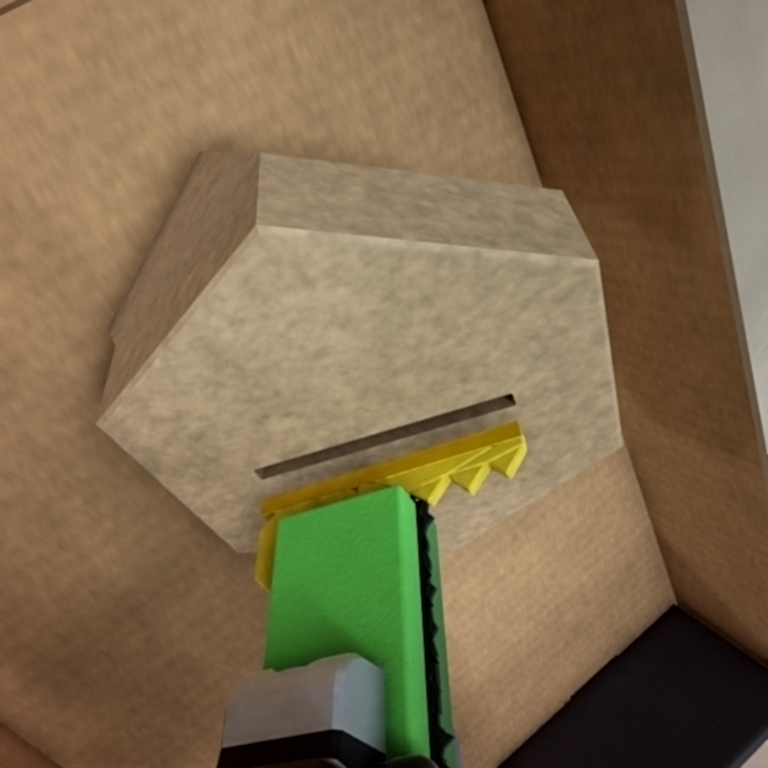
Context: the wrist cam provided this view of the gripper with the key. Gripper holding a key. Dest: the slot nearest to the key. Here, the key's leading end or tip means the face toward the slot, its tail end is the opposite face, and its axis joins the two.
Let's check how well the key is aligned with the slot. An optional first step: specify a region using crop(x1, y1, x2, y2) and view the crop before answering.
crop(190, 180, 620, 610)
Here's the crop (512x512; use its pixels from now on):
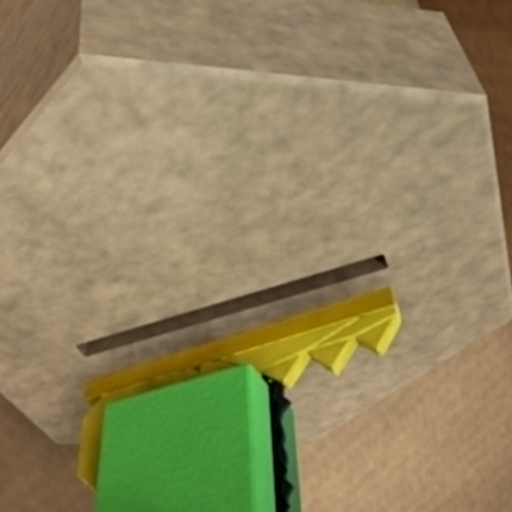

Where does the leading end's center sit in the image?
(232, 340)

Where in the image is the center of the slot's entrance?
(227, 307)

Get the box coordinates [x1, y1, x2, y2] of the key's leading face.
[84, 284, 396, 389]

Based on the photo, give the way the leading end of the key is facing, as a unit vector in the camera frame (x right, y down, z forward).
[-0.03, -0.73, 0.69]

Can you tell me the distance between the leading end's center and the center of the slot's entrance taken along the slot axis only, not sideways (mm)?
7

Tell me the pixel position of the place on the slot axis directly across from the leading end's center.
(231, 342)

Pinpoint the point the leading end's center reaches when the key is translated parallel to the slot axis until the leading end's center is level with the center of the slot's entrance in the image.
(228, 305)

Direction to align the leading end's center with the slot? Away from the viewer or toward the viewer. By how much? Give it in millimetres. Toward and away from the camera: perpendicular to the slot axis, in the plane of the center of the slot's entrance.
0 mm

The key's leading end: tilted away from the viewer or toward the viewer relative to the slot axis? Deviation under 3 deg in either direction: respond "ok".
ok

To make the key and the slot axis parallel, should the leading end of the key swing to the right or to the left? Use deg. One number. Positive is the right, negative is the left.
-4

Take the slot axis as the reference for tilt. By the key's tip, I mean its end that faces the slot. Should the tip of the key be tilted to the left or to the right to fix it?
The tip should be tilted to the left.

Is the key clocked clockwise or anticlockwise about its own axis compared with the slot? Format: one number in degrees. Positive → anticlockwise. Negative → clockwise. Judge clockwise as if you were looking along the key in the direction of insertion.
6

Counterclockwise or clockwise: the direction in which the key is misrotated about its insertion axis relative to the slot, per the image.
counterclockwise
